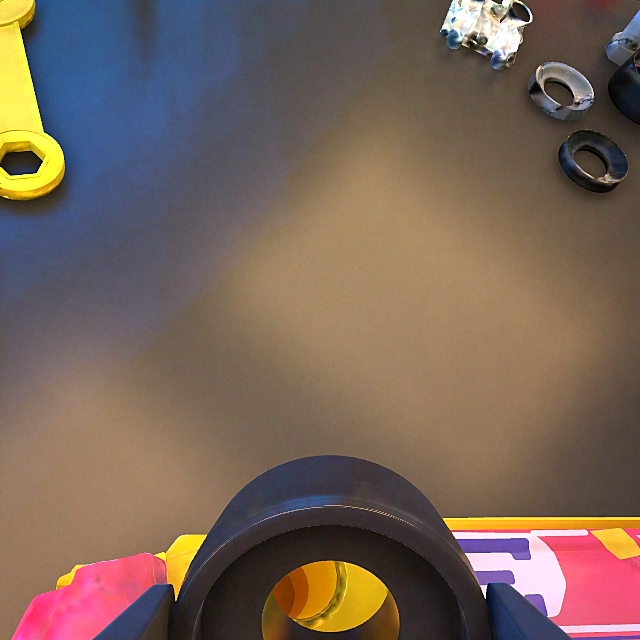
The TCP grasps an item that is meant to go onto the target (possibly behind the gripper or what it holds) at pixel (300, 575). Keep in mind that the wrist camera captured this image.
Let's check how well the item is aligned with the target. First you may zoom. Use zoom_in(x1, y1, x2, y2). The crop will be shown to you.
zoom_in(110, 290, 460, 640)
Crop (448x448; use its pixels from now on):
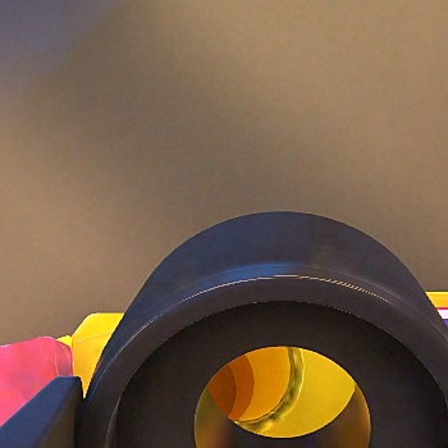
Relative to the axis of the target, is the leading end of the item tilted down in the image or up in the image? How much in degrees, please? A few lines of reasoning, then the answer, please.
Leading end at [281, 364]
10 mm back along its center line: [282, 405]
If it were straight, that would be at [302, 354]
The difference has a component of 49.5 px down in the image
At about 8.47 px/mm, that's 49.5 / 8.47 = 5.8 mm
Its tail end leans asin(5.8 / 10) = 35° that way, so its leading end points up in the image
=> 35° up
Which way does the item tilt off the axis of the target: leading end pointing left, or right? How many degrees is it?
12° right
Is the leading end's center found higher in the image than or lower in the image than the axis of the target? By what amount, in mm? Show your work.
Leading end at [281, 364], target at [244, 365]
Gap along the axis ≈ 20.4 mm
Pushed straight on, it lands at [247, 380]
Its miss has a component of 13.9 px down in the image
Scale that way ≈ 6.73 px/mm
Offset = 13.9 / 6.73 = 2.1 mm
=> 2.1 mm lower
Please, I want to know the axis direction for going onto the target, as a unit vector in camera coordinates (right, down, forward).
[-0.25, 0.45, 0.86]
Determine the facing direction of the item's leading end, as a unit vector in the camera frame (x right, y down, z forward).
[0.01, -0.14, 0.99]
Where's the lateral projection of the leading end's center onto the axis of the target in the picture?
[277, 348]
